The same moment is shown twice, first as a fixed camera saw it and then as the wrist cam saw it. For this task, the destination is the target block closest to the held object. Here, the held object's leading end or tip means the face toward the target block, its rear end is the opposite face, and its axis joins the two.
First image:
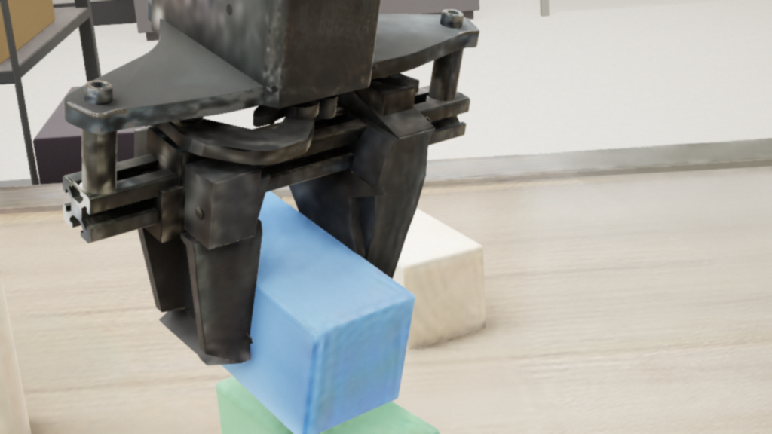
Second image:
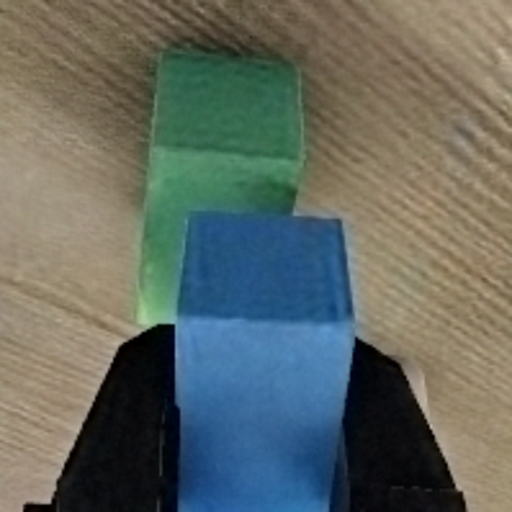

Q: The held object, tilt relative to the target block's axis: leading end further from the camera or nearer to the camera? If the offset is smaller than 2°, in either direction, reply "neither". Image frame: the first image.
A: further
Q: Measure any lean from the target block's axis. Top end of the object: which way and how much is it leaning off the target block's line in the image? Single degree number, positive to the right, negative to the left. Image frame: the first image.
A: 10°
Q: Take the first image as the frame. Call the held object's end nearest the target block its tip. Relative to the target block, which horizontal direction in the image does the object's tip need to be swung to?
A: Right
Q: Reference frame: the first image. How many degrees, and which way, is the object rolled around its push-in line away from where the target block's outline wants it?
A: 5° counterclockwise.
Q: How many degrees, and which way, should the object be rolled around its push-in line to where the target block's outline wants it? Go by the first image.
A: 5° clockwise.
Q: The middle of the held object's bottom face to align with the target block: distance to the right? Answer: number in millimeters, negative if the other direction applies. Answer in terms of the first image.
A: 9.8
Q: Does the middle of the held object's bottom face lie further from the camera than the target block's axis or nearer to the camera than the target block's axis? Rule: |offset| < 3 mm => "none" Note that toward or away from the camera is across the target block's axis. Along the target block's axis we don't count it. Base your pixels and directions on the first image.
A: none
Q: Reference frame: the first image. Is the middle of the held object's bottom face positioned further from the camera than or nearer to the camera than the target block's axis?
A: nearer
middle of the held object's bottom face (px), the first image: (275, 351)
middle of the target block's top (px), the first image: (321, 404)
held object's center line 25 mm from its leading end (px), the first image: (283, 263)
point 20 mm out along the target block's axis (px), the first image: (314, 329)
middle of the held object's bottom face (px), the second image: (255, 334)
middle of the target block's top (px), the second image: (211, 253)
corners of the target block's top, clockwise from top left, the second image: (150, 149), (308, 165), (260, 336), (131, 326)
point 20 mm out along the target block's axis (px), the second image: (208, 338)
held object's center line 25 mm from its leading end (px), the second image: (255, 435)
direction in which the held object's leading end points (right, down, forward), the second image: [0.01, -0.48, 0.88]
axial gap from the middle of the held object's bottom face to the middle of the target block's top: 16.4 mm
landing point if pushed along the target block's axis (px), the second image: (255, 266)
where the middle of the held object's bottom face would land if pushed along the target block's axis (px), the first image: (281, 412)
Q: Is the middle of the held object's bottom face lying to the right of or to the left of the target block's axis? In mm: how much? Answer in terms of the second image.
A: right, 9.1 mm
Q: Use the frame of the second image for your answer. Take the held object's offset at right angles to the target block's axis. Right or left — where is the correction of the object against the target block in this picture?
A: Left
